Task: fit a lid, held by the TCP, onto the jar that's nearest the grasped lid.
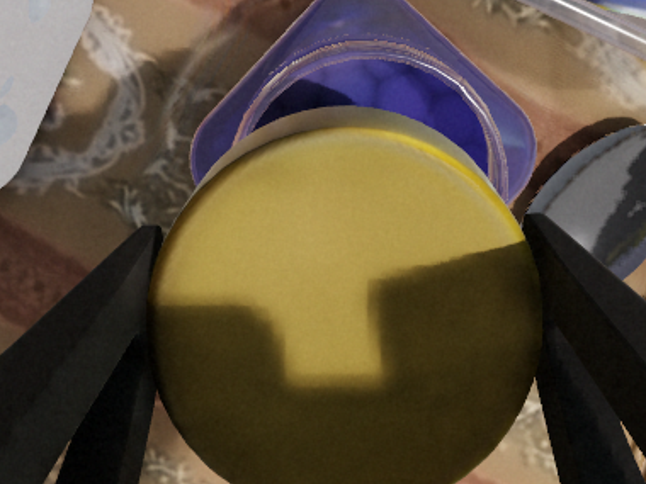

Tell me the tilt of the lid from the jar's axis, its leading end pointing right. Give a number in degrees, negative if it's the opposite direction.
0
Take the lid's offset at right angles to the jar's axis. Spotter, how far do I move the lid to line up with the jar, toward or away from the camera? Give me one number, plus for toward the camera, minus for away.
+10 mm
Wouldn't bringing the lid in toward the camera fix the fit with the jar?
Yes
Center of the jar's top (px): (369, 189)
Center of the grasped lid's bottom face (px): (345, 277)
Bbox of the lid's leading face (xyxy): [171, 105, 517, 444]
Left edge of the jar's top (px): (227, 199)
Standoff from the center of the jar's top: 13 mm
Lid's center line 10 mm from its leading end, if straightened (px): (345, 306)
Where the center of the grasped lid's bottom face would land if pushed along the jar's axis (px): (344, 244)
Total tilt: 1 degree
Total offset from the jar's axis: 11 mm
